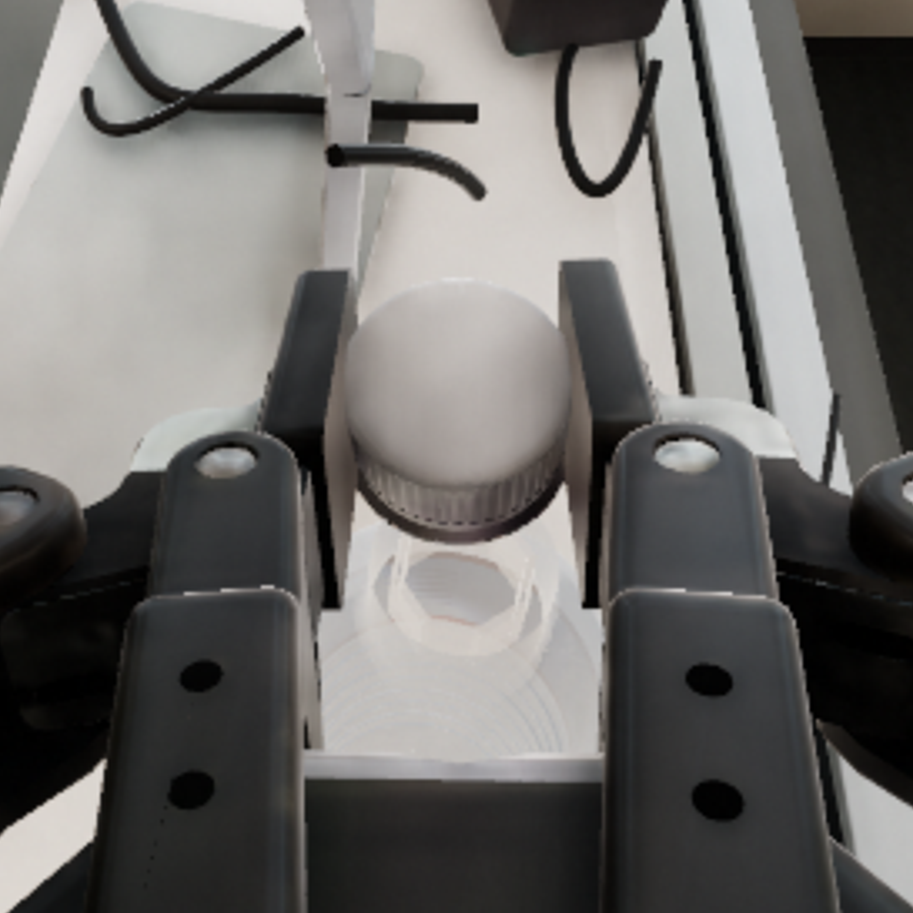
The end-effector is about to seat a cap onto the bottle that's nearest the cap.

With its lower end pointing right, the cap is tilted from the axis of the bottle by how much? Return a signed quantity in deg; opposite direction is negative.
4
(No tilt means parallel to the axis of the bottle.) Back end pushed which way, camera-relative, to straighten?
Away from the camera.
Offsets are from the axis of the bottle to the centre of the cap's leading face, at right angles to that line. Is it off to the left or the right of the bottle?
left
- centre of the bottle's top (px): [463, 566]
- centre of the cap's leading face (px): [457, 437]
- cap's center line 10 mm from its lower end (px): [456, 401]
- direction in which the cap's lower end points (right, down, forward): [0.09, 0.42, 0.90]
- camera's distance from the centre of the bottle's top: 18.0 cm
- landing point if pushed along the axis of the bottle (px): [439, 562]
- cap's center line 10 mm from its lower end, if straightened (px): [464, 393]
